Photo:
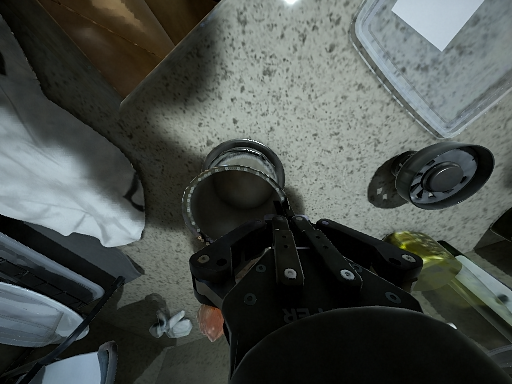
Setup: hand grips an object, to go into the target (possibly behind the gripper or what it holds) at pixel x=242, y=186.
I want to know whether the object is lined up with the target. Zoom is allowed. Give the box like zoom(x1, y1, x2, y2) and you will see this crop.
zoom(150, 100, 290, 240)
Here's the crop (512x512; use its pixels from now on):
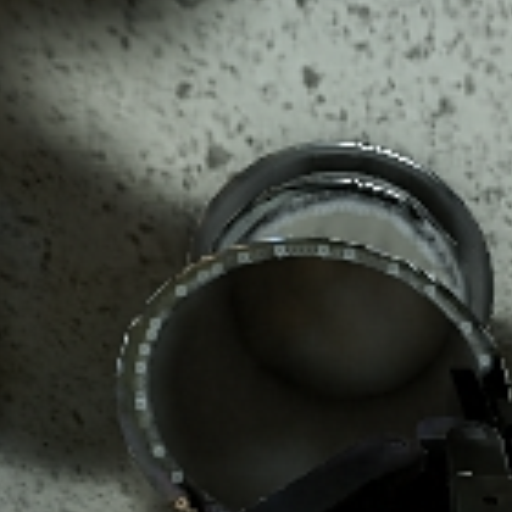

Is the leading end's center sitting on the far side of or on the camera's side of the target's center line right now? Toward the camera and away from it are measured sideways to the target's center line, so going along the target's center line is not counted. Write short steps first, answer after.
Leading end at (342, 304), target at (336, 316)
Gap along the axis ≈ 6.3 mm
Pushed straight in, it lands at (343, 297)
Its miss has a component of 20.0 px towards the camera
Scale that way ≈ 2.24 px/mm
Offset = 20.0 / 2.24 = 8.9 mm
Final answer: Camera's side

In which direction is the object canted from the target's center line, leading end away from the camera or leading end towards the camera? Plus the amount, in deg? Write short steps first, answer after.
If it were straight, the object would be seen about 25° from end-on
It's seen about 25° from end-on
Its tail end leans 25 - 25 = 0°
Final answer: 0°

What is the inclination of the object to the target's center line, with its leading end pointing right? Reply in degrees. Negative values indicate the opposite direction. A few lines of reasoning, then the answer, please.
Leading end at (342, 304)
50 mm back along its center line: (327, 369)
If it were straight, that would be at (330, 371)
The difference has a component of 3.3 px left
At about 3.21 px/mm, that's 3.3 / 3.21 = 1.0 mm
Its tail end leans asin(1.0 / 50) = 1° that way, so its leading end points right
Final answer: 1

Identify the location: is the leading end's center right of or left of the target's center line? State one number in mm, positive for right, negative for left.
1.3

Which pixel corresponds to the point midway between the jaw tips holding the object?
(473, 398)
